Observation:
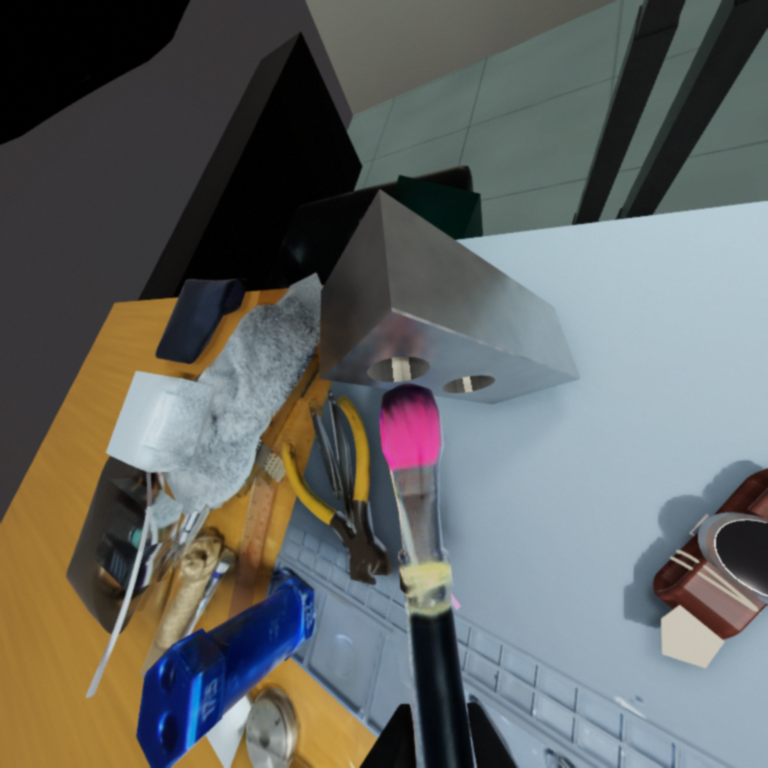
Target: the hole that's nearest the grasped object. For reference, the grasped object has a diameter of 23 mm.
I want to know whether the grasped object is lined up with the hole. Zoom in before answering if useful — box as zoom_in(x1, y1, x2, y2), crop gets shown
zoom_in(240, 310, 560, 630)
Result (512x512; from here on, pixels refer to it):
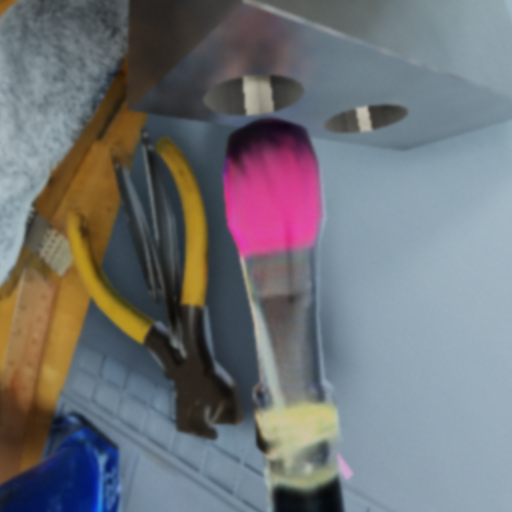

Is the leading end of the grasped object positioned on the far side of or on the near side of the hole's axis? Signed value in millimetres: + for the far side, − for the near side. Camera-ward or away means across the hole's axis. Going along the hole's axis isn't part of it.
6.7
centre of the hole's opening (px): [253, 97]
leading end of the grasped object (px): [266, 123]
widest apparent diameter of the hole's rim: 101 px
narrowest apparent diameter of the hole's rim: 39 px
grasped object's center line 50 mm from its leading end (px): [289, 352]
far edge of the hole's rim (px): [256, 115]
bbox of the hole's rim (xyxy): [203, 74, 303, 115]
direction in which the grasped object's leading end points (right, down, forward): [-0.06, -0.92, 0.38]
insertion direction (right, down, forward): [-0.07, -0.94, 0.34]
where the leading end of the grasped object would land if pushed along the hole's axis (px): [264, 106]
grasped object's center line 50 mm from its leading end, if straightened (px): [291, 350]
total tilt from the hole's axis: 2 degrees
